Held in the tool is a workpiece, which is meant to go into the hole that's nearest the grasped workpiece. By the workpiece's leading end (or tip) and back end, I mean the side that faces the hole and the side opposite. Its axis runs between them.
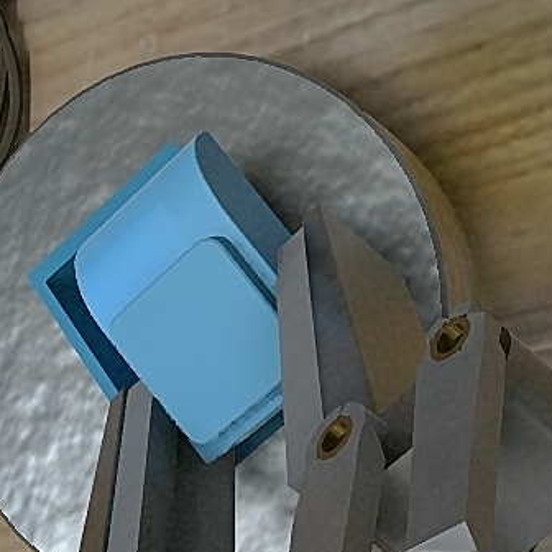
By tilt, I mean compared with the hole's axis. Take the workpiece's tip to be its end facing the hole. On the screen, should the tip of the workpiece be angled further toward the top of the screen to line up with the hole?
No
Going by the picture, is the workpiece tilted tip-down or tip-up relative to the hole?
tip-up
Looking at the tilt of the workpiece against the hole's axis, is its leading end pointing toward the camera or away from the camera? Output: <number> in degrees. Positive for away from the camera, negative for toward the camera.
6.3
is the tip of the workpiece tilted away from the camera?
yes
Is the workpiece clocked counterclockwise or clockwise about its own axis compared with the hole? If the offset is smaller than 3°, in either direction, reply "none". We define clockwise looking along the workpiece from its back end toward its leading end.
none
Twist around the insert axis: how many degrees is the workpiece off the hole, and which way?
2.4°, clockwise
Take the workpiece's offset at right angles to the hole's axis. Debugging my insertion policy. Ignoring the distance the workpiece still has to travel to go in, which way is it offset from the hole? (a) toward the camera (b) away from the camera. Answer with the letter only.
a
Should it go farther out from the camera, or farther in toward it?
Farther out from the camera, 15.4 mm.
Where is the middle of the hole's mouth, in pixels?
[177, 321]
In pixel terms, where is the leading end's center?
[228, 285]
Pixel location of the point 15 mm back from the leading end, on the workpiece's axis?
[194, 297]
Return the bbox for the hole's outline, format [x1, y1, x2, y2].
[44, 162, 323, 487]
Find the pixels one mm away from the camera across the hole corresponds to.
4.5
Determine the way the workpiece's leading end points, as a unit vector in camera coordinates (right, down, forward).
[0.28, -0.13, 0.95]
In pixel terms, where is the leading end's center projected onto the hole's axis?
[145, 314]
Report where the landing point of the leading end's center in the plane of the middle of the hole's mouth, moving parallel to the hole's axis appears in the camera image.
[256, 293]
